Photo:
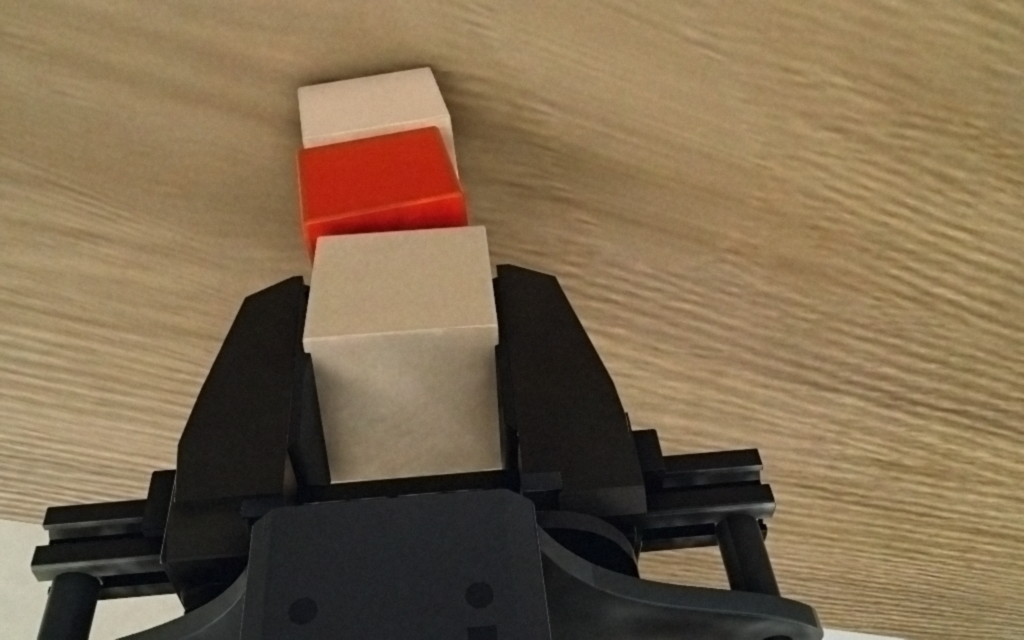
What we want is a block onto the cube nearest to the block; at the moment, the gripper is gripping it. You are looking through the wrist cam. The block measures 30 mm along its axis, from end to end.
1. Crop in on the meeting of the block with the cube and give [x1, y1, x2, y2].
[260, 120, 640, 500]
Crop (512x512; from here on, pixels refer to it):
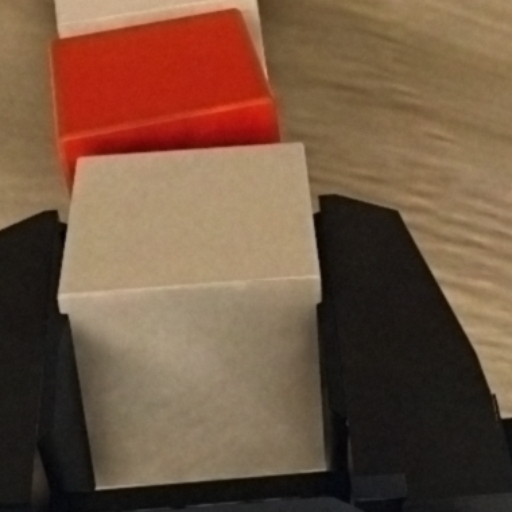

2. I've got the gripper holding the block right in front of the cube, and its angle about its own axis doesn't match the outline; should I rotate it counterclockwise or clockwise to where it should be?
Rotate it 4° counterclockwise.

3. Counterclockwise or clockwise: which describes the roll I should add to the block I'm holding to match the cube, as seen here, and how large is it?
Counterclockwise, 4°.

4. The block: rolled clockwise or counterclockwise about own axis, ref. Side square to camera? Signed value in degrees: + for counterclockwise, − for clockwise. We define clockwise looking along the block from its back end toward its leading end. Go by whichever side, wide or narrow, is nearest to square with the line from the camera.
5

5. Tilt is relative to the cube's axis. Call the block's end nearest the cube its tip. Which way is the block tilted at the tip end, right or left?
Right

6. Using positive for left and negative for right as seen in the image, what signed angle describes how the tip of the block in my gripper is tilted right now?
-7°

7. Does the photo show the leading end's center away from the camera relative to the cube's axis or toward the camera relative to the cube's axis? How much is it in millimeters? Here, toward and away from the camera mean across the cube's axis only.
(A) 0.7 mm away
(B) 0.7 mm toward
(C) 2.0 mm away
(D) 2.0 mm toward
C

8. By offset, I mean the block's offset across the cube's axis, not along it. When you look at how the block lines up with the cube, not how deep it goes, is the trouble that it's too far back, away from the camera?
Yes

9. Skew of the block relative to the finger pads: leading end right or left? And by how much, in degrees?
0°

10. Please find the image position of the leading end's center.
(200, 242)

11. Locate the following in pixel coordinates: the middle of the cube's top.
(183, 207)

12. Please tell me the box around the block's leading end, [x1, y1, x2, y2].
[76, 139, 312, 335]

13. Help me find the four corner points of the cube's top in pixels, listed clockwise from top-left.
(51, 138), (276, 96), (300, 269), (96, 310)

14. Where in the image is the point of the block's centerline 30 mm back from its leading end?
(201, 388)

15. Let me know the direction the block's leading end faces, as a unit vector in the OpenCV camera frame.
[-0.09, -0.58, 0.81]

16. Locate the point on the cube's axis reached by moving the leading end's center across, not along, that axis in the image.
(188, 232)

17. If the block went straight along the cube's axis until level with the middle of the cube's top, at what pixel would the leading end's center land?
(195, 217)

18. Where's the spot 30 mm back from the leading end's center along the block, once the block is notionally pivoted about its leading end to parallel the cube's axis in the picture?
(231, 384)

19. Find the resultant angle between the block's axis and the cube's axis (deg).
7°
